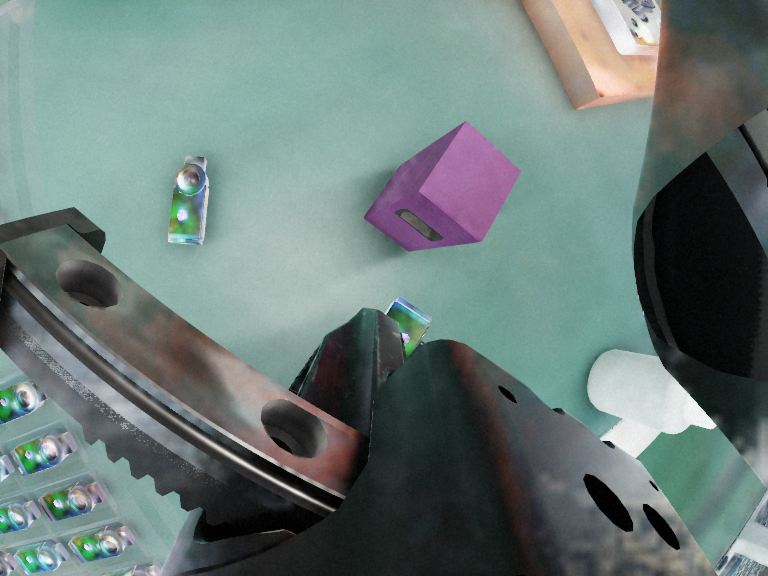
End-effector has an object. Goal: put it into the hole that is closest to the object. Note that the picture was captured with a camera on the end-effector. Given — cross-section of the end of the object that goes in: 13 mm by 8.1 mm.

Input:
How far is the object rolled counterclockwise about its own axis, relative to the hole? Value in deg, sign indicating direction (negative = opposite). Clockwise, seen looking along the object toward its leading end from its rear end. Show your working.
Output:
Across its leading end, its midline runs from (396,297) to (431,319)
Matched to the hole, that would run from (398,297) to (429,319)
So it's rolled about 17° counterclockwise
=> 17
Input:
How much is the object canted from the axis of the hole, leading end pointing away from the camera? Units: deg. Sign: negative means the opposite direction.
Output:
0
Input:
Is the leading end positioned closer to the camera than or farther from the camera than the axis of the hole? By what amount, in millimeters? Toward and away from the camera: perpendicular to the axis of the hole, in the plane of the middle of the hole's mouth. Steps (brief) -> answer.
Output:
Leading end at (414,308), hole at (419,225)
Gap along the axis ≈ 24.2 mm
Pushed straight in, it lands at (454,243)
Its miss has a component of 3.7 px closer to the camera
Scale that way ≈ 1.05 px/mm
Offset = 3.7 / 1.05 = 3.5 mm
=> 3.5 mm closer
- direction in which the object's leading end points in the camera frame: [0.54, -0.83, 0.15]
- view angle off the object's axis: 81°
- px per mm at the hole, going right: 3.1
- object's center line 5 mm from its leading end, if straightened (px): (405,322)
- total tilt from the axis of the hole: 1°
